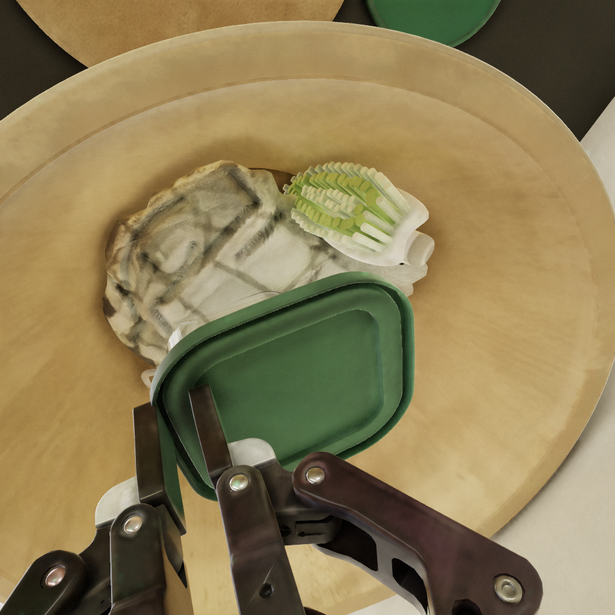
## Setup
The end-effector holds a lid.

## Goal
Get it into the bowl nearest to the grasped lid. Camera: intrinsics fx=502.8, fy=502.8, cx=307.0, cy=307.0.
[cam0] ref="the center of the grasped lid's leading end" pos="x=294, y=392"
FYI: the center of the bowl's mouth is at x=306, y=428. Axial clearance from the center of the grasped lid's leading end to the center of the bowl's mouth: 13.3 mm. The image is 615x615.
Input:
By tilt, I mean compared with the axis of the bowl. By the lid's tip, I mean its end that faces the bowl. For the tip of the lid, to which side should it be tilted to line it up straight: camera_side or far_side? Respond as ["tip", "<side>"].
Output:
["tip", "far_side"]
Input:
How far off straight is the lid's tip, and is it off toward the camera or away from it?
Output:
8.8°, toward the camera
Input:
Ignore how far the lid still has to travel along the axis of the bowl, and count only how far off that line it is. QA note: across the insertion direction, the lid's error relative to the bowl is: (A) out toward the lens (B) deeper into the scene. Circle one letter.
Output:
A
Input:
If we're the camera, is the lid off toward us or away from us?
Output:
toward us
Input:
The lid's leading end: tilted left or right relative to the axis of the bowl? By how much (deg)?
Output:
7.9° left
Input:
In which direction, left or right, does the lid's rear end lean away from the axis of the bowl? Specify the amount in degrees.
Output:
7.9° right
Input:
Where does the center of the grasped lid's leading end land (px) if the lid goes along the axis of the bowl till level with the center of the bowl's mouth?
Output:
x=287, y=370
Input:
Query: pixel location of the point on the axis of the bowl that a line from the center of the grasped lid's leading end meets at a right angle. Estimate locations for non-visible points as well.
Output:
x=313, y=451
